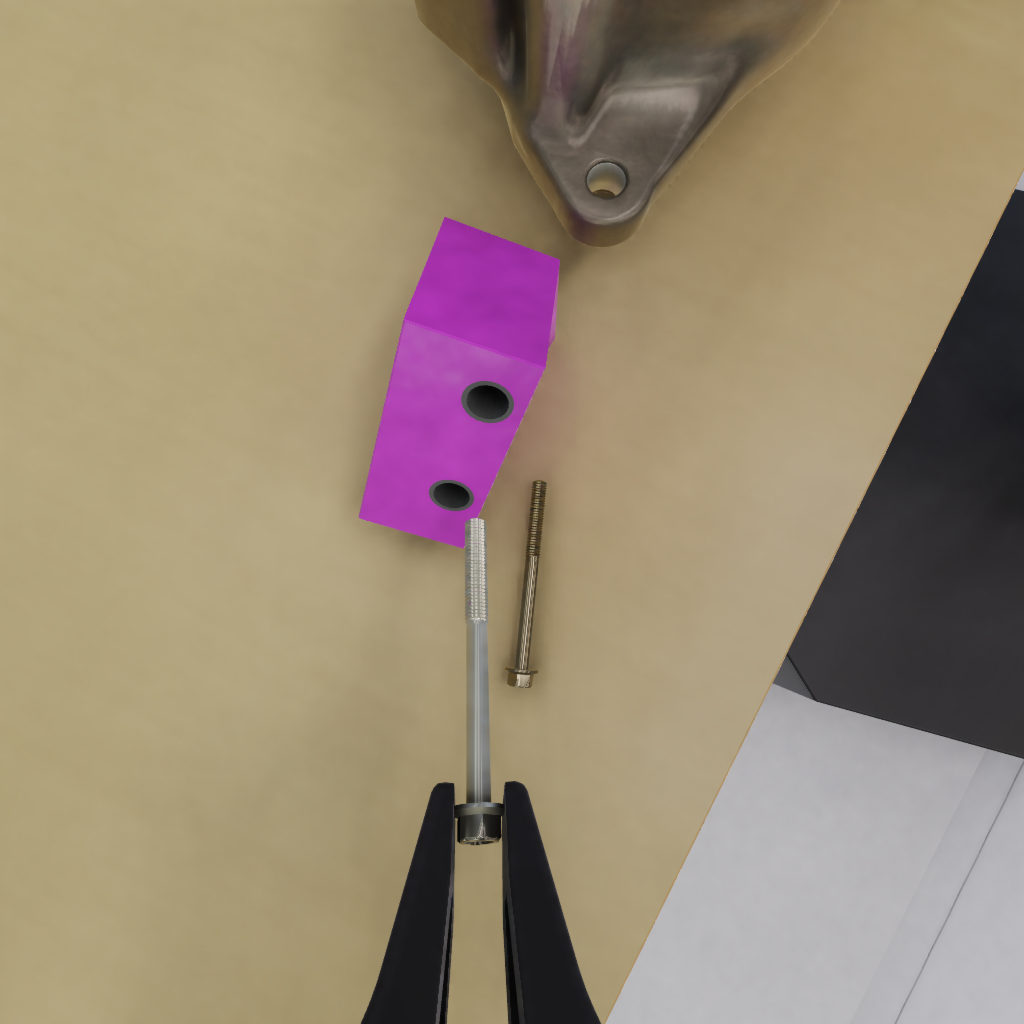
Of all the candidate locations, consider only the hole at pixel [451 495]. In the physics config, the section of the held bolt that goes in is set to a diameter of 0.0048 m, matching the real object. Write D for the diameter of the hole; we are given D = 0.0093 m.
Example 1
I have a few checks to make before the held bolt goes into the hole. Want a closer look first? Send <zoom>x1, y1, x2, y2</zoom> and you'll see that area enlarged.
<zoom>290, 320, 660, 690</zoom>
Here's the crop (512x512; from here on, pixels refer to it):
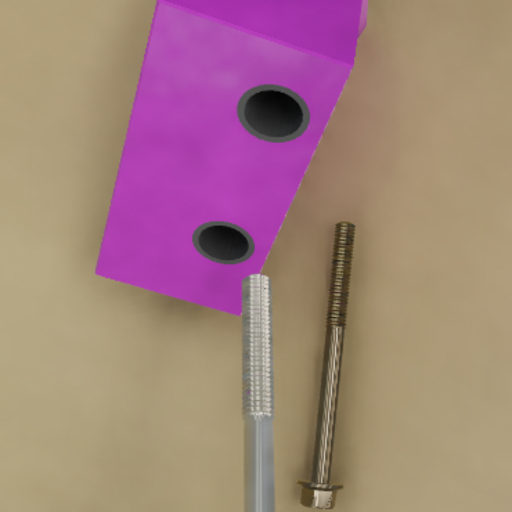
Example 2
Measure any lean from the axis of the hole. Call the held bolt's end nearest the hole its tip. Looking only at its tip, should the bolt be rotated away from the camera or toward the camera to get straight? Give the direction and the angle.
Away from the camera, 6°
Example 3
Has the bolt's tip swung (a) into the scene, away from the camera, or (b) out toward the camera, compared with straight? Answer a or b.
b
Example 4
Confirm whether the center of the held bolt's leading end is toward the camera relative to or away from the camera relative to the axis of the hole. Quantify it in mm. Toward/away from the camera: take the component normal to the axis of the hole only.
toward, 13.2 mm
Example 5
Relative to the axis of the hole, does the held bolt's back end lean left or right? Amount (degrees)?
right, 10°
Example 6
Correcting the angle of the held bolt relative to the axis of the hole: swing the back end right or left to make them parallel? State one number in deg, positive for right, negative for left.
-10
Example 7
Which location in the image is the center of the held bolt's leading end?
x=256, y=279
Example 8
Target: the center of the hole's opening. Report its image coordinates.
x=223, y=243
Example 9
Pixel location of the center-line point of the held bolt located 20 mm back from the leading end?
x=258, y=392
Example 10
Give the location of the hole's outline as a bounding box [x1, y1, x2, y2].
[198, 225, 248, 260]
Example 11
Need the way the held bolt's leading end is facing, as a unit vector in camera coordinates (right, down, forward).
[-0.04, -0.83, 0.55]
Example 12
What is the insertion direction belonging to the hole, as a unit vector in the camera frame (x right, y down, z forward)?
[0.11, -0.74, 0.66]
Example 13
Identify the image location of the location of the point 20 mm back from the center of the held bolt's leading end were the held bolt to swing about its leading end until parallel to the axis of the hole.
x=236, y=382
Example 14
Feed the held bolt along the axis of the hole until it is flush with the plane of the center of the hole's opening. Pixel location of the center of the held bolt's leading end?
x=272, y=201
